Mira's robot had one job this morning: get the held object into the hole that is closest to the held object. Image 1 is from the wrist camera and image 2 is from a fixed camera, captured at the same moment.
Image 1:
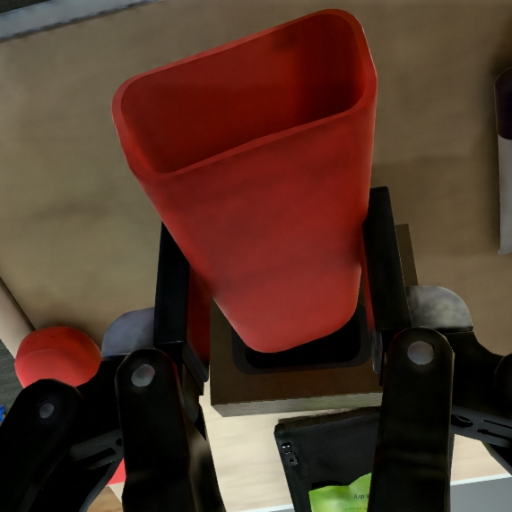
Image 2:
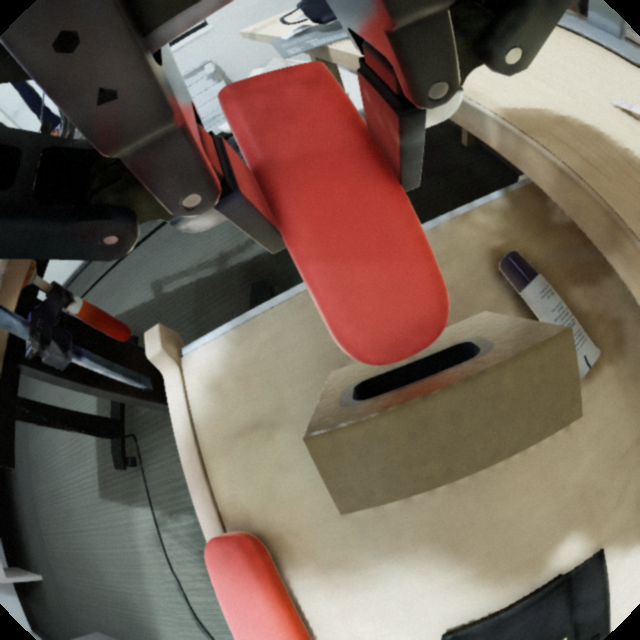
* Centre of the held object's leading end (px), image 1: (299, 324)
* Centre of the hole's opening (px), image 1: (302, 338)
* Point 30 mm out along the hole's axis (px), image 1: (299, 309)
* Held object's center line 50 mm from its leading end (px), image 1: (282, 255)
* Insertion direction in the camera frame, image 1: [0.09, 0.35, 0.93]
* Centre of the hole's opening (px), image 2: (416, 369)
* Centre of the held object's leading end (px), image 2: (408, 353)
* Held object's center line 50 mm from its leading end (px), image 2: (338, 201)
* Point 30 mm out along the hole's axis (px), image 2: (379, 269)
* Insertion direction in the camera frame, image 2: [0.37, 0.93, 0.03]
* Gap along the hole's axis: 4 mm
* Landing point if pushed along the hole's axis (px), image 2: (412, 367)
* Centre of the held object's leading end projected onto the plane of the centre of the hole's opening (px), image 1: (300, 328)
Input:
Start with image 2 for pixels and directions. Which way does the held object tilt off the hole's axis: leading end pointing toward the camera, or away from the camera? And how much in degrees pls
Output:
Toward, 3°
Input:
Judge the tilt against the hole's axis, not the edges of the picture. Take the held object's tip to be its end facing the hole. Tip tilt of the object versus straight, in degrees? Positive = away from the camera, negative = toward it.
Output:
-3°
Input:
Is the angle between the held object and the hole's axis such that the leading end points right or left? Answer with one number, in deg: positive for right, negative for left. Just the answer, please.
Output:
+3
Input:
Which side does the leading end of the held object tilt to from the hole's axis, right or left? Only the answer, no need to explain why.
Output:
Right
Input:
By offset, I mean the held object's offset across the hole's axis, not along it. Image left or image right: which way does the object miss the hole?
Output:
Image left
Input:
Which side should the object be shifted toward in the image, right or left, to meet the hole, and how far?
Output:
Right, 1 mm
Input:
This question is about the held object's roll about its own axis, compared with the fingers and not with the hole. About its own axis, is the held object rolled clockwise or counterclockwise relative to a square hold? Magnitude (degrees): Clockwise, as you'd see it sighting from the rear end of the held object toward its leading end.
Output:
Counterclockwise, 16°
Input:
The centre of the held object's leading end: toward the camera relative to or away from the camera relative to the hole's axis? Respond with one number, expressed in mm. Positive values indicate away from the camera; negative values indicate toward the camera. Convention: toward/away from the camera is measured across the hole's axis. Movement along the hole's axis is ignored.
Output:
+4
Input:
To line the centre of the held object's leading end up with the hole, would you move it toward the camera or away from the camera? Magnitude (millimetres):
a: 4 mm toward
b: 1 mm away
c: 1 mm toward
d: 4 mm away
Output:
a
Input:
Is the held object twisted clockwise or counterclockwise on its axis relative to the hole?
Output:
Counterclockwise
